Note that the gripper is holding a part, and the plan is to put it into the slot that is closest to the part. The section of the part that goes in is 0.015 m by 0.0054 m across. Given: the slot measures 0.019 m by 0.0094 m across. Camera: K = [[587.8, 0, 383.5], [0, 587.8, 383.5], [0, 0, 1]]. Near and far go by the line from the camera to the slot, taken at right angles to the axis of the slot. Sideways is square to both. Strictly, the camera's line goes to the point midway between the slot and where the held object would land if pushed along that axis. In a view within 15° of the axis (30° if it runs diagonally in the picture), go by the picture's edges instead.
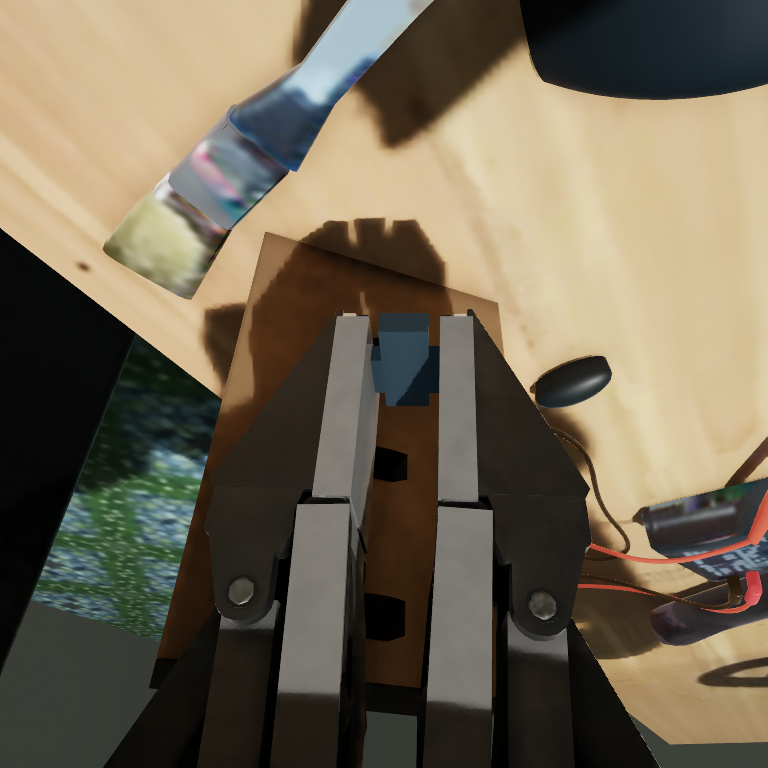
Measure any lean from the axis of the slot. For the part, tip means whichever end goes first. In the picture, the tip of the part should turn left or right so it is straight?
left
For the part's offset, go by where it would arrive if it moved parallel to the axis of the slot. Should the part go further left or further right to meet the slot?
right
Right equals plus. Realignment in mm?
1.7 mm
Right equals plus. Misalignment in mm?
-1.7 mm
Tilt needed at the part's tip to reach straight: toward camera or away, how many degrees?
Toward, 13°
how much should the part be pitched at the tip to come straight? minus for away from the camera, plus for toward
+13°
